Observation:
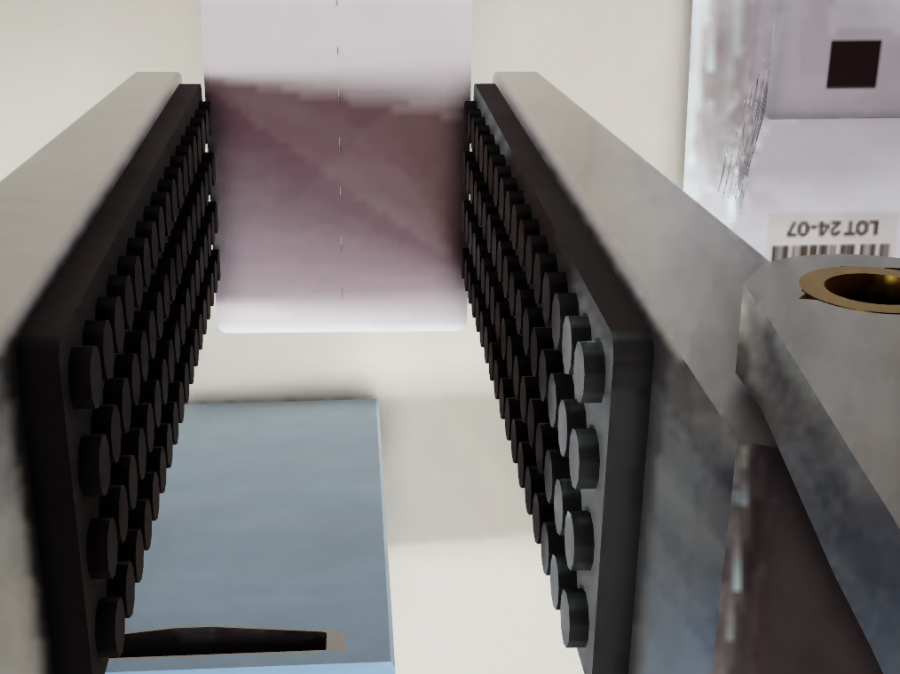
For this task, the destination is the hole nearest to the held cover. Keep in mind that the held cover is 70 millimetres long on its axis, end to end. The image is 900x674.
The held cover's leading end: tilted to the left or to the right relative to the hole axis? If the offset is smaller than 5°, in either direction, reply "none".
none
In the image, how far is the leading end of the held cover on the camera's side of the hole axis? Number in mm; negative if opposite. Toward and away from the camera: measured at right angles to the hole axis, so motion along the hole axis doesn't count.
-7.8
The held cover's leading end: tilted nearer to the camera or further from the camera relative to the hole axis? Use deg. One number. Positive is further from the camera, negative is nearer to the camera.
1
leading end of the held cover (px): x=342, y=329
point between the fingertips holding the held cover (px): x=340, y=189
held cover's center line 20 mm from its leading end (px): x=339, y=131
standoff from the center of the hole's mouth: 30.1 mm
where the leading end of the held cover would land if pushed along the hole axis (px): x=352, y=596
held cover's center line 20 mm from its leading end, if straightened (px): x=335, y=131
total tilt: 1°
